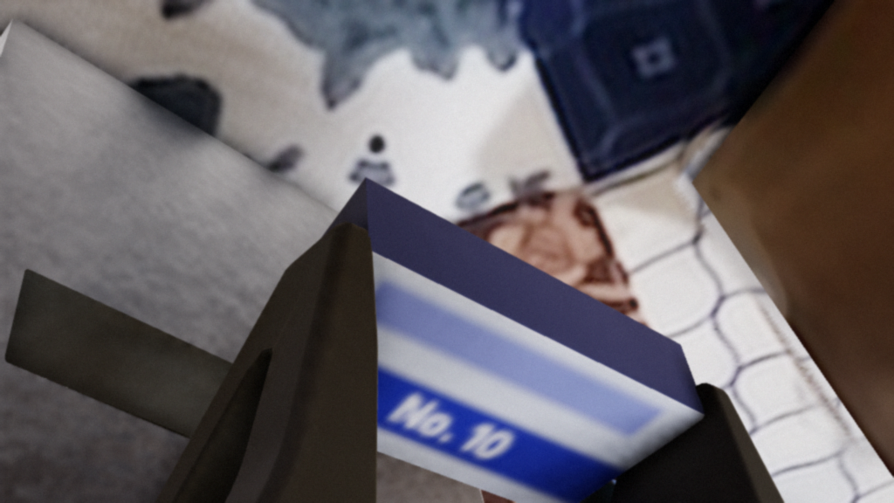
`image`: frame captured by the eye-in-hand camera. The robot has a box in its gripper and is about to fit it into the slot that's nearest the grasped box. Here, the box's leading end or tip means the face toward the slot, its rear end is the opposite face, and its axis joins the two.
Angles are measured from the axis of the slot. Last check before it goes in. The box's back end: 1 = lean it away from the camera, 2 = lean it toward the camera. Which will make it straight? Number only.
1

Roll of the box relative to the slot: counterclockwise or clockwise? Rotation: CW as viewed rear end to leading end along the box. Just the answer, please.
Clockwise

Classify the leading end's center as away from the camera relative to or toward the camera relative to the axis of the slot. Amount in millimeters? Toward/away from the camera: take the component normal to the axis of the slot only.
Away, 1 mm

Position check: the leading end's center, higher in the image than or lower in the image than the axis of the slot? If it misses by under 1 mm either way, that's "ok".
Lower

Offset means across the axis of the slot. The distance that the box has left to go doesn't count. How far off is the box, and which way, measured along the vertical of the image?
23 mm toward the bottom
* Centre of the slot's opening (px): (202,394)
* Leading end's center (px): (412,428)
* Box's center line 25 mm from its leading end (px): (533,315)
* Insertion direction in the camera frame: [-0.67, 0.65, 0.36]
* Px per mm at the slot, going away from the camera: 4.5
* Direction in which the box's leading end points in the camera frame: [-0.60, 0.63, 0.49]
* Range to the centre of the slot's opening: 14.6 cm
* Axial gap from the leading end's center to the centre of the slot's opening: 20 mm
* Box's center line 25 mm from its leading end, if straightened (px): (544,309)
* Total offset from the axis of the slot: 23 mm
